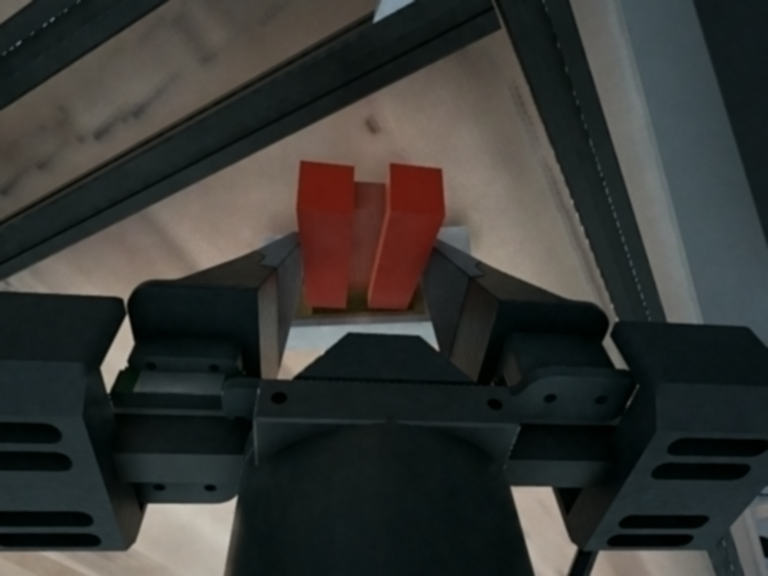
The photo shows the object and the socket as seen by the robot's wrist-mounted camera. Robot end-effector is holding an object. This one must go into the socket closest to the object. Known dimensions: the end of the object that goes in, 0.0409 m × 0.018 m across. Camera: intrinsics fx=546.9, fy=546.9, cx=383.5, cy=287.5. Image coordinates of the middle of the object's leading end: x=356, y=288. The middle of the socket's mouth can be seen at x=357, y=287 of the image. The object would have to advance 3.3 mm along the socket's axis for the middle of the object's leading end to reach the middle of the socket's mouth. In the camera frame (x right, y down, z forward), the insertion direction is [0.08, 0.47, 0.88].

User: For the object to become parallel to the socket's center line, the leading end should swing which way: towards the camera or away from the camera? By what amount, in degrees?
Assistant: towards, 3°

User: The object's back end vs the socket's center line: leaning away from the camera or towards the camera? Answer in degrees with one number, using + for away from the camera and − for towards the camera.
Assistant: -3

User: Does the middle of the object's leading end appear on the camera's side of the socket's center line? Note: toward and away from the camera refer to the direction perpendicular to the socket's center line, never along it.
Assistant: yes

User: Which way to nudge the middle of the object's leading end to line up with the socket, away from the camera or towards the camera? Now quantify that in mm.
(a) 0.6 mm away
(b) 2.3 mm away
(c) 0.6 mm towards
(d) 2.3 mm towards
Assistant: b

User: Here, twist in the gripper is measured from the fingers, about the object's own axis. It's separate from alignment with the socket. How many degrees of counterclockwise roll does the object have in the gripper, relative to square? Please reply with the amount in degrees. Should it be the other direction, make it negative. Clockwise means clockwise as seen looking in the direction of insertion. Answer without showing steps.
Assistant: 0

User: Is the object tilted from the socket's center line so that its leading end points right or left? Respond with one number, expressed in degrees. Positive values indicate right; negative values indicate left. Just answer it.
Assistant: -11

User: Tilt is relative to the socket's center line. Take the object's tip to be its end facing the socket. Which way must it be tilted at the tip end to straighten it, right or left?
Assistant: right
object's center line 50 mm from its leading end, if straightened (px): x=337, y=217
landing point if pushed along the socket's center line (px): x=357, y=292
